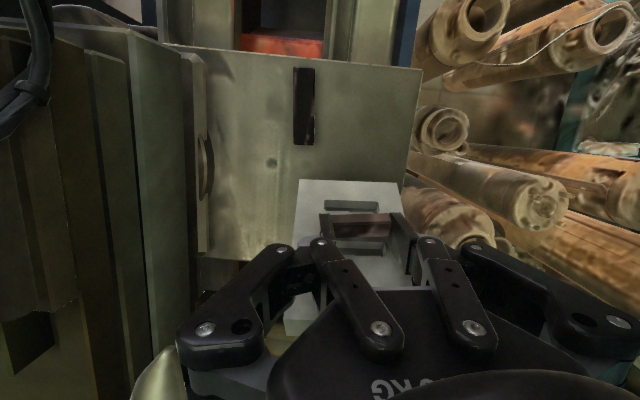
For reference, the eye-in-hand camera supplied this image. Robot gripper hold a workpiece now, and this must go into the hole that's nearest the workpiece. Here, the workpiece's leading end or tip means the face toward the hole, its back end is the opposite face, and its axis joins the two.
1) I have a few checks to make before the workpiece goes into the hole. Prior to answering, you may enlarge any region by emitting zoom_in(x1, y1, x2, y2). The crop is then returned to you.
zoom_in(310, 160, 440, 290)
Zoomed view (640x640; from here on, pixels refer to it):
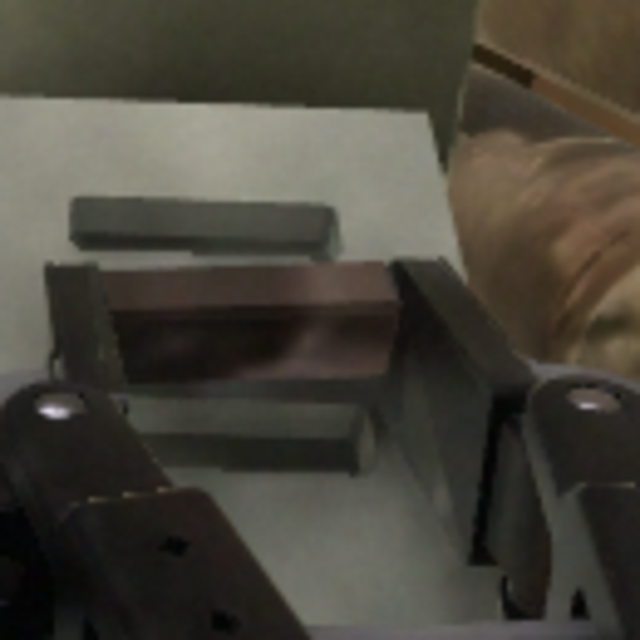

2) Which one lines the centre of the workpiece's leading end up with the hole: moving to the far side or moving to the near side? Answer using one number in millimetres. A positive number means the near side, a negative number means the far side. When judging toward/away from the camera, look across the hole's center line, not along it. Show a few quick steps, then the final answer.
Leading end at (238, 358), hole at (218, 434)
Gap along the axis ≈ 5.9 mm
Pushed straight in, it lands at (233, 384)
Its miss has a component of 51.3 px to the far side
Scale that way ≈ 6.27 px/mm
Offset = 51.3 / 6.27 = 8.2 mm
=> 8.2

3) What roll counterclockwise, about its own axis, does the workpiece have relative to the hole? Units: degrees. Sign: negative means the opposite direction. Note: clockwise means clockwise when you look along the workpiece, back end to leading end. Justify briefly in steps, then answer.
Across its leading end, its midline runs from (93, 363) to (382, 353)
Matched to the hole, that would run from (92, 355) to (384, 362)
So it's rolled about 4° counterclockwise
=> 4

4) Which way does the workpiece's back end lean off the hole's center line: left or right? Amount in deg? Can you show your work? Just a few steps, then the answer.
Leading end at (238, 358)
10 mm back along its center line: (246, 308)
If it were straight, that would be at (248, 311)
The difference has a component of 3.1 px left
At about 8.07 px/mm, that's 3.1 / 8.07 = 0.4 mm
Its back end leans asin(0.4 / 10) = 2° that way, so its leading end points right
=> Left, 2°
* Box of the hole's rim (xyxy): [63, 393, 379, 476]
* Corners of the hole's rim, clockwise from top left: (65, 393), (368, 405), (379, 476), (63, 464)
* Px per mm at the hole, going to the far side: 6.5
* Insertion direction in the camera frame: [-0.02, 0.68, 0.73]
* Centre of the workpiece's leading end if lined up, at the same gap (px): (224, 408)
